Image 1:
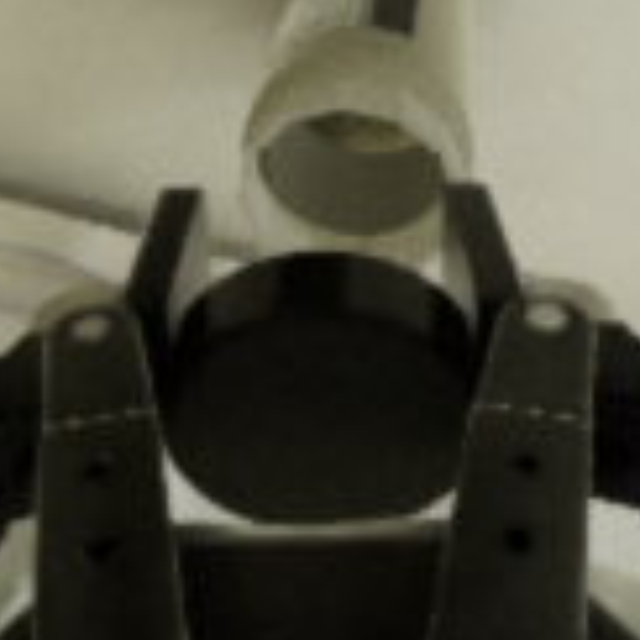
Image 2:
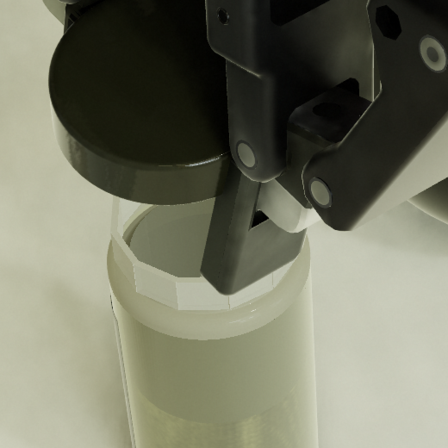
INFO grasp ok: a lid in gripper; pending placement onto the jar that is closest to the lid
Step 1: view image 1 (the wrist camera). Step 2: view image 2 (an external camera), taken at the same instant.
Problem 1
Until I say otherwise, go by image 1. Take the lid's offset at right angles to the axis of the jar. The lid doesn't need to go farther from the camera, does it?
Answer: No, it doesn't.
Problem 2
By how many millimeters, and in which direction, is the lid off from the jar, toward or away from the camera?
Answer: 5.8 mm away from the camera
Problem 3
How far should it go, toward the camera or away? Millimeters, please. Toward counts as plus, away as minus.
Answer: +5.8 mm
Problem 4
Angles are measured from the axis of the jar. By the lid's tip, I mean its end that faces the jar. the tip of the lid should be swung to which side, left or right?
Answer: right
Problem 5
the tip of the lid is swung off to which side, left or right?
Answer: left
